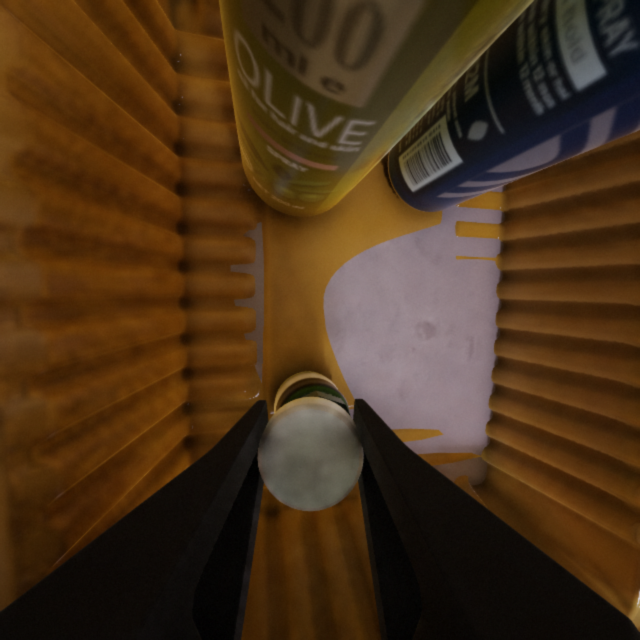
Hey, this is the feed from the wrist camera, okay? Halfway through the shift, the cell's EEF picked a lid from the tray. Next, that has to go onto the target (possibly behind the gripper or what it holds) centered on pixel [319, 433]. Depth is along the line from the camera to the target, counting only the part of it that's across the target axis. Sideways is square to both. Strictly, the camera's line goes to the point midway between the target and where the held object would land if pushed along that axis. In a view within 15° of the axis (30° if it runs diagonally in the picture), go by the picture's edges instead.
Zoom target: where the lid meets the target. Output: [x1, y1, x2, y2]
[220, 310, 420, 510]
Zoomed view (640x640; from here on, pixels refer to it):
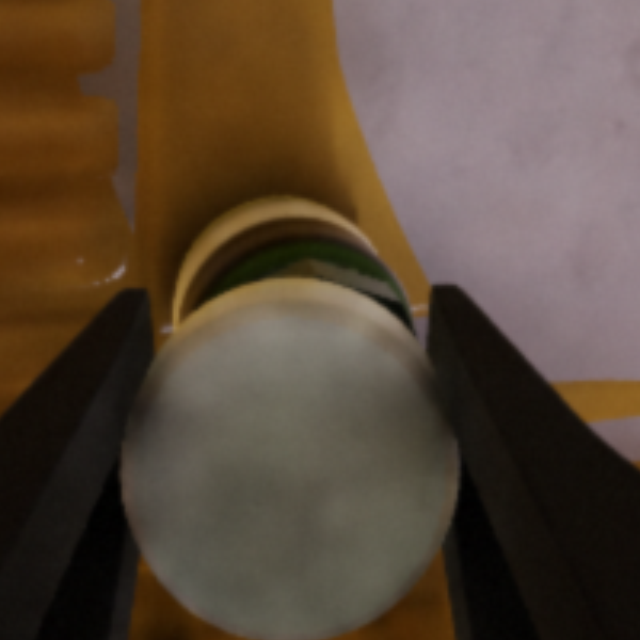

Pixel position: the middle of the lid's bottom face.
[291, 436]

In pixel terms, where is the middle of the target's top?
[319, 394]

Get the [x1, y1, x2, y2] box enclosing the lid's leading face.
[133, 276, 448, 596]

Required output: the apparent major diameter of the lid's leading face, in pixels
320

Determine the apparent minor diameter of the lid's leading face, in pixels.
312

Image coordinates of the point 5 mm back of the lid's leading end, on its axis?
[290, 457]

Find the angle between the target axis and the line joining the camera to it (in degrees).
29

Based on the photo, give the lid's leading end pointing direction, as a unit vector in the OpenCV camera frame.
[-0.02, 0.02, 1.00]

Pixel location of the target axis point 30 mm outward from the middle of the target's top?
[396, 564]

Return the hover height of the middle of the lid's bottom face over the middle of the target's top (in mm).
8

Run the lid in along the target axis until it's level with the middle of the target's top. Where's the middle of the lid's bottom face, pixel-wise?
[278, 400]

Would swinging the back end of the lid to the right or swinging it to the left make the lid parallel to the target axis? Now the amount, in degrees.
8 degrees right

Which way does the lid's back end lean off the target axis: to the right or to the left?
left

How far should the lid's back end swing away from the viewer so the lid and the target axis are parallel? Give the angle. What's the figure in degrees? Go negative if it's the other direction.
10

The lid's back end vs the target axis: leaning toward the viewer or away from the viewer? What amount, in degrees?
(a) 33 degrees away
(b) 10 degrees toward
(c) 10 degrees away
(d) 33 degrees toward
b

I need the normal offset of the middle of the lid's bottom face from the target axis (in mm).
5
